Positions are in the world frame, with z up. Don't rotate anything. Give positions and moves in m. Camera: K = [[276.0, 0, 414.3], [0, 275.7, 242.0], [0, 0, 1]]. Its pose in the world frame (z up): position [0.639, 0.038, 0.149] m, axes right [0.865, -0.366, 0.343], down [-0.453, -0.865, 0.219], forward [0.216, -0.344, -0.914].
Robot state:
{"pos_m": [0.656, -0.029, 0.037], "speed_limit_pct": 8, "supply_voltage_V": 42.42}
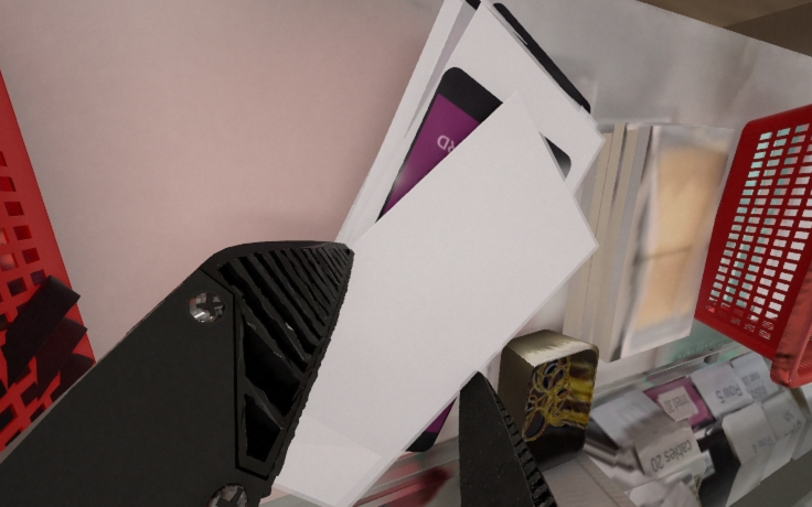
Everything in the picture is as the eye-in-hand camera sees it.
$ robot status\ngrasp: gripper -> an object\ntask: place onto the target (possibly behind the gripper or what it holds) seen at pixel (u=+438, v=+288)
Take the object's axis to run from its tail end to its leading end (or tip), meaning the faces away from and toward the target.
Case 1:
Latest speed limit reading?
8%
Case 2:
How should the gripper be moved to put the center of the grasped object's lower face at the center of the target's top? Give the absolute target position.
[0.668, -0.022, 0.034]
